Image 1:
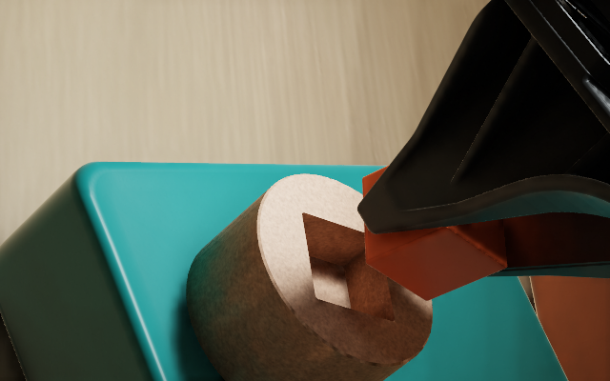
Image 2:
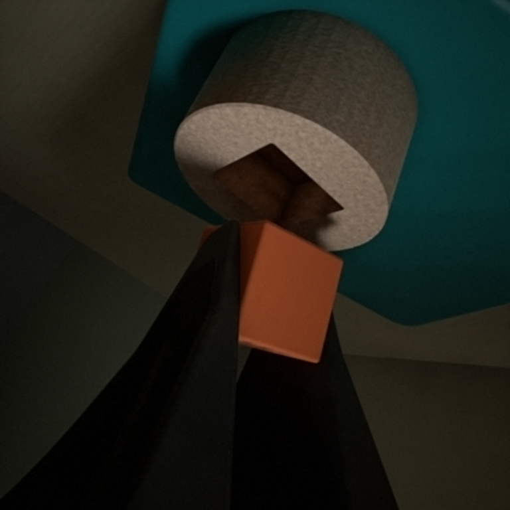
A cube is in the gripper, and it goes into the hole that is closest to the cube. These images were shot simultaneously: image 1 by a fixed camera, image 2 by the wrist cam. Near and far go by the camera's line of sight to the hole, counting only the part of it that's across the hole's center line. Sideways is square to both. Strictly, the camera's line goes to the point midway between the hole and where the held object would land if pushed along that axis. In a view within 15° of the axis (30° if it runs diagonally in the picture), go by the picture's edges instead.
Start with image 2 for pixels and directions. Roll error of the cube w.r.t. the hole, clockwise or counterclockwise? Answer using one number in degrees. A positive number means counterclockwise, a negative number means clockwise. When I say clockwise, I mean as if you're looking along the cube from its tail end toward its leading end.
-3

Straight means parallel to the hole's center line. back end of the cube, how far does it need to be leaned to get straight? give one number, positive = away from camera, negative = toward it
-12°

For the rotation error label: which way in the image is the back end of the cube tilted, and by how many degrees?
Right, 7°

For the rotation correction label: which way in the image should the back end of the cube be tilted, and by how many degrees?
Left, 7°

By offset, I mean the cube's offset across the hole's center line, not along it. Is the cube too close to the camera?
No.

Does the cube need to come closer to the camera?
Yes.

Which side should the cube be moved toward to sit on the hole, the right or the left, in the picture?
left

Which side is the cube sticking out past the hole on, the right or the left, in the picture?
right
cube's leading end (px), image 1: [393, 240]
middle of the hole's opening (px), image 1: [348, 266]
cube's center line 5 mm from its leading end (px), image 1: [407, 234]
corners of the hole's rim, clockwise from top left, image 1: [301, 211], [379, 237], [395, 322], [315, 298]
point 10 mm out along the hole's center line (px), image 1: [369, 249]
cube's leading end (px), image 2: [272, 242]
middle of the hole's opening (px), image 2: [275, 190]
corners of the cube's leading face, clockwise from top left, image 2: [203, 226], [267, 218], [345, 259], [276, 259]
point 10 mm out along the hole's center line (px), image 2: [263, 217]
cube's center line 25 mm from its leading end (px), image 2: [249, 327]
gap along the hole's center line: 15 mm
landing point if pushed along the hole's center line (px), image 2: [290, 199]
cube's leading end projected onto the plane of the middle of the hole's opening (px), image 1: [360, 266]
